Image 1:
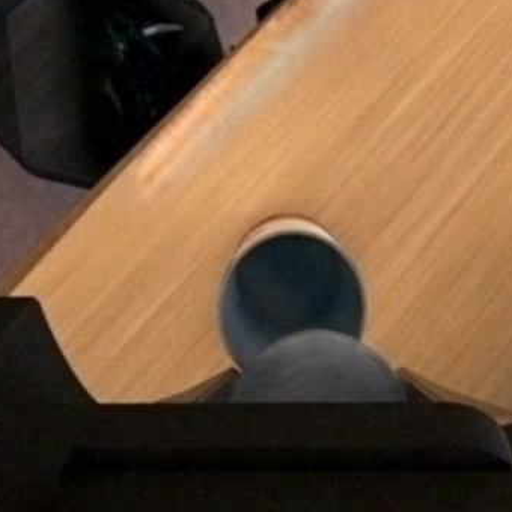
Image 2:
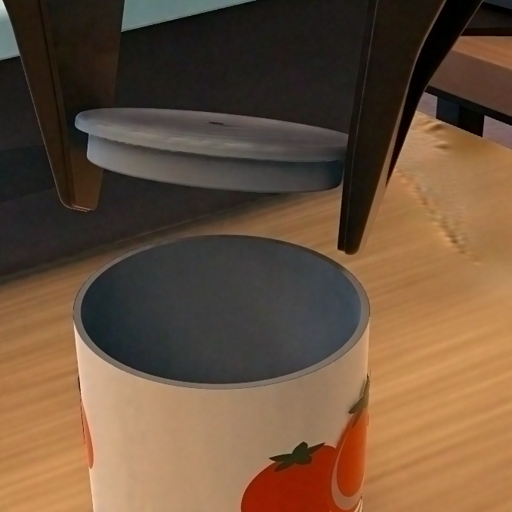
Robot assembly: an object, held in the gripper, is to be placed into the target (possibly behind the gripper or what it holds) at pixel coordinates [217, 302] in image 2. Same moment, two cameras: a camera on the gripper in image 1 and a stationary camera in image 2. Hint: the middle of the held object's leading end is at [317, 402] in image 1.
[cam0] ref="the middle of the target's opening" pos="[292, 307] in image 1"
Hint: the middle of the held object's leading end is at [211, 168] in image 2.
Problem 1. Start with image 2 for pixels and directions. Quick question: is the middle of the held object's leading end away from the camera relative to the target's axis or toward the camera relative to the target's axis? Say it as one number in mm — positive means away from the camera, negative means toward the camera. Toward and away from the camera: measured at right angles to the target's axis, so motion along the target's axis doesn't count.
21.2
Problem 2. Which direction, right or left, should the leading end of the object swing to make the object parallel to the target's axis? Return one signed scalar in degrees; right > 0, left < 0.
8
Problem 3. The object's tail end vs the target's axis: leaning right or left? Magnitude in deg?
Right, 8°
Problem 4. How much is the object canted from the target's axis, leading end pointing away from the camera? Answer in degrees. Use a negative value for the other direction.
-16
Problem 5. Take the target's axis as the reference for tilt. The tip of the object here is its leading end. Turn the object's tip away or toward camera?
away
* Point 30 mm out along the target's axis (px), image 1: [296, 340]
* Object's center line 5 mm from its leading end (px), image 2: [215, 138]
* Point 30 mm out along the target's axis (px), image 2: [212, 118]
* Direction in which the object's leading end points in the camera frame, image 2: [-0.08, 0.97, 0.23]
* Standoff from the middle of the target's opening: 12.7 mm
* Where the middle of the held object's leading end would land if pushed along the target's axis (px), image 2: [213, 237]
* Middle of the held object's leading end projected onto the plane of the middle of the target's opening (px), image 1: [313, 382]
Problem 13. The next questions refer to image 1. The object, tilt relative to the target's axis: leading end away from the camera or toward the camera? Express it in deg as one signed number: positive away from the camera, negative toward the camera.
-17
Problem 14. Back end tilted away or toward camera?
away
